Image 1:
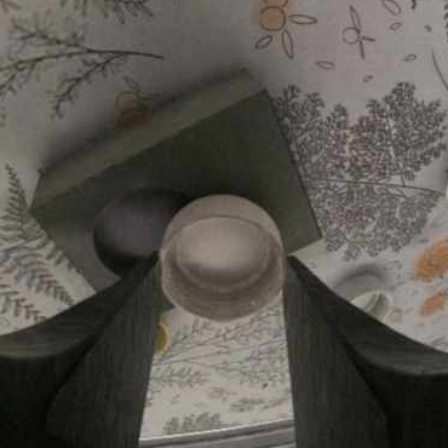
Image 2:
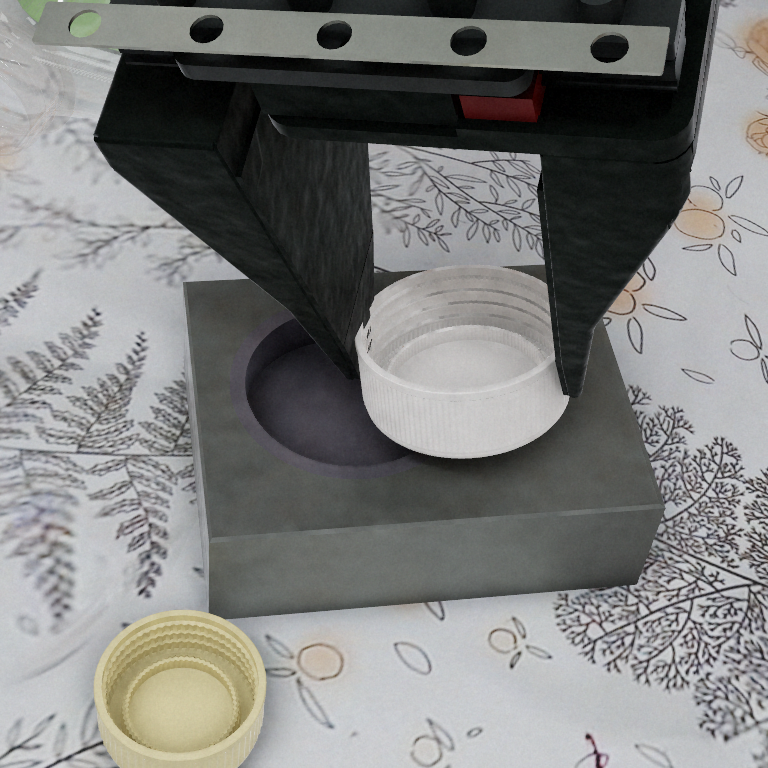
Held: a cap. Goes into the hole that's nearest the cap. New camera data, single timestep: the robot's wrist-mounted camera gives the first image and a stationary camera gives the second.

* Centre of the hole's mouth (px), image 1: (151,238)
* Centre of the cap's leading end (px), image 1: (222,246)
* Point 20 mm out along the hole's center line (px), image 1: (156,276)
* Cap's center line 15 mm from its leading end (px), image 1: (221,270)
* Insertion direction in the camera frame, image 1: [-0.18, -0.56, 0.81]
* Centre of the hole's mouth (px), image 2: (349,384)
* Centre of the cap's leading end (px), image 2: (467,394)
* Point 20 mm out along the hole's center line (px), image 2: (356,315)
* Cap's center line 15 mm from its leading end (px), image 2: (463,331)
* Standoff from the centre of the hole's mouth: 7.4 mm
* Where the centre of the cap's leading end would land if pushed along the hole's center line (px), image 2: (462,419)
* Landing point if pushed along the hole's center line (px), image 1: (218,234)
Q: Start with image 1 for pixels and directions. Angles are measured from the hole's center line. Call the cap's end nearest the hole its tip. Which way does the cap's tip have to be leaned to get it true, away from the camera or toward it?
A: Toward
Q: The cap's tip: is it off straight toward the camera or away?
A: Away, by 10°.
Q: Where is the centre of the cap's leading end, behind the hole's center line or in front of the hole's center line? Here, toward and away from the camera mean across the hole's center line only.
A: Behind
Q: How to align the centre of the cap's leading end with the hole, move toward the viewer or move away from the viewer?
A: Toward
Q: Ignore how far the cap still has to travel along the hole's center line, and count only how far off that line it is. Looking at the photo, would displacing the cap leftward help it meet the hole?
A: Yes
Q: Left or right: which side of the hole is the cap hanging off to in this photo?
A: right
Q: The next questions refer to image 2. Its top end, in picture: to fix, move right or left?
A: right
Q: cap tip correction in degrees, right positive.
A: -11
